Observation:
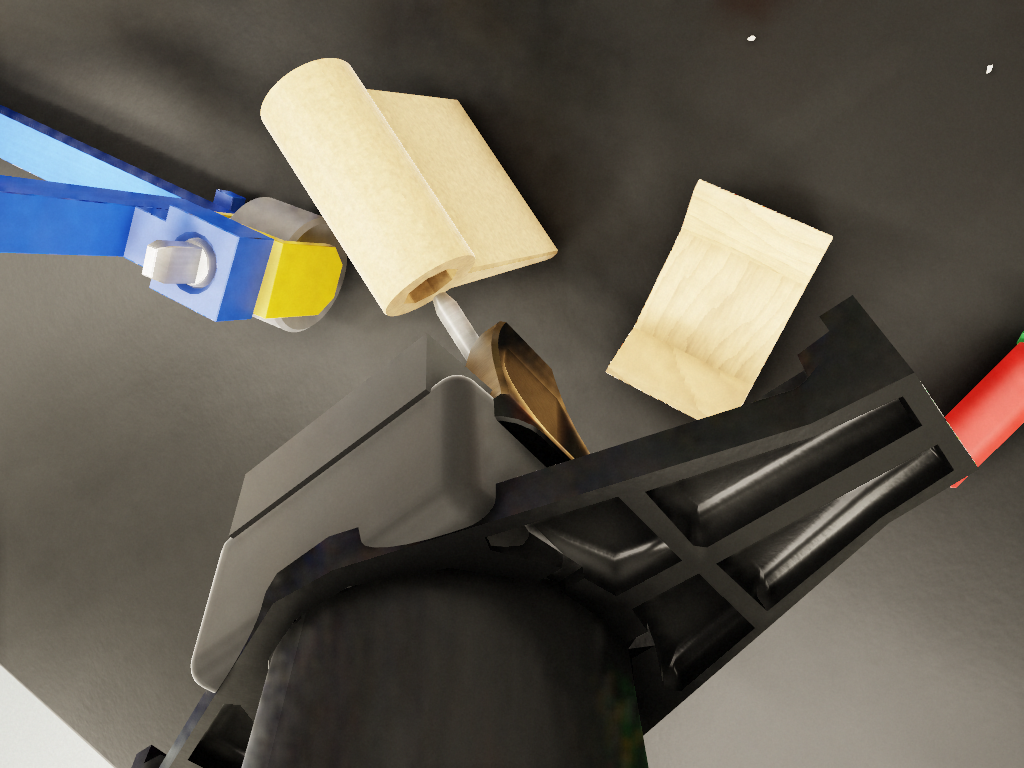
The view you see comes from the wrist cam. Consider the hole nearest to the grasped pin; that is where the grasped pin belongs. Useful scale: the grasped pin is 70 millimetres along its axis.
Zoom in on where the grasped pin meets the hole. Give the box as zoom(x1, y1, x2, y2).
zoom(380, 240, 500, 360)
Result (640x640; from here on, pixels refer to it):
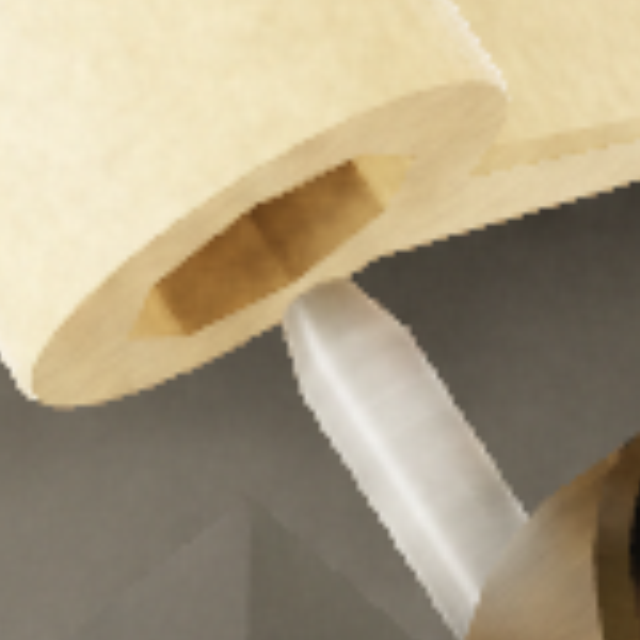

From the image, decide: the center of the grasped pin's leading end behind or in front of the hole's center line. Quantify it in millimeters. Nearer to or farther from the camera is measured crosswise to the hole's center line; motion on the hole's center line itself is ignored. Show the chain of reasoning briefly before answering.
Leading end at [311, 295], hole at [271, 247]
Gap along the axis ≈ 2.3 mm
Pushed straight in, it lands at [286, 256]
Its miss has a component of 15.0 px away from the viewer
Scale that way ≈ 5.24 px/mm
Offset = 15.0 / 5.24 = 2.9 mm
=> 2.9 mm behind

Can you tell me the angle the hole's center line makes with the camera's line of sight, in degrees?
75

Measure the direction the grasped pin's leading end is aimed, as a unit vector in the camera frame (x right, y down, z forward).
[-0.54, -0.84, 0.11]

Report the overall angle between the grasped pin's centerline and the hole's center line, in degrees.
1
